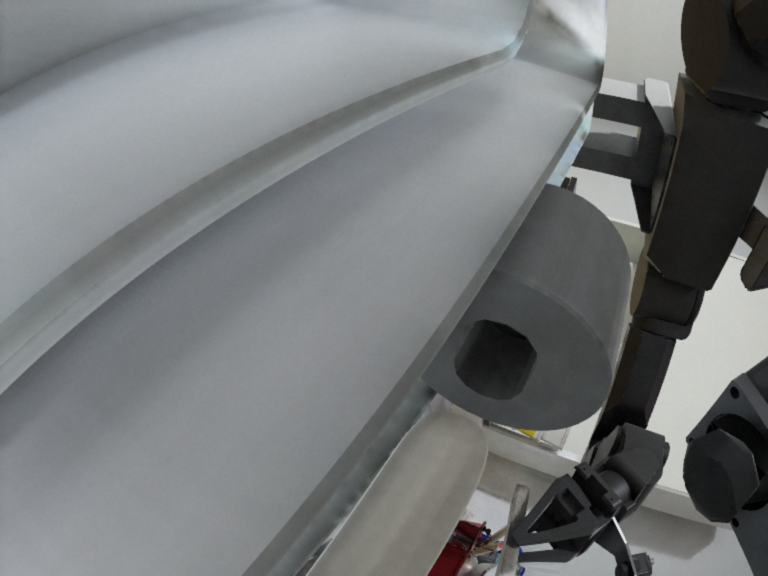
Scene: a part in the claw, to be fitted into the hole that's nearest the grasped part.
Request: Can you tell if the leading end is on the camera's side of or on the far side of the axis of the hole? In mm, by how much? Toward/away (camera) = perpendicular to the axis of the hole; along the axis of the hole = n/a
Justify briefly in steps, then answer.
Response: Leading end at (460, 427), hole at (492, 364)
Gap along the axis ≈ 14.7 mm
Pushed straight in, it lands at (489, 371)
Its miss has a component of 7.3 px away from the camera
Scale that way ≈ 2.64 px/mm
Offset = 7.3 / 2.64 = 2.8 mm
=> 2.8 mm to the far side

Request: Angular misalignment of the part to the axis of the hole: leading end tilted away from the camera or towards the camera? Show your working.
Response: If it were straight, the part would be seen about 66° from end-on
It's seen about 68° from end-on
Its rear end leans 68 - 66 = 2° away from the camera, so its leading end points towards the camera
=> Towards

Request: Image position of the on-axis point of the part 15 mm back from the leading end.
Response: (422, 493)
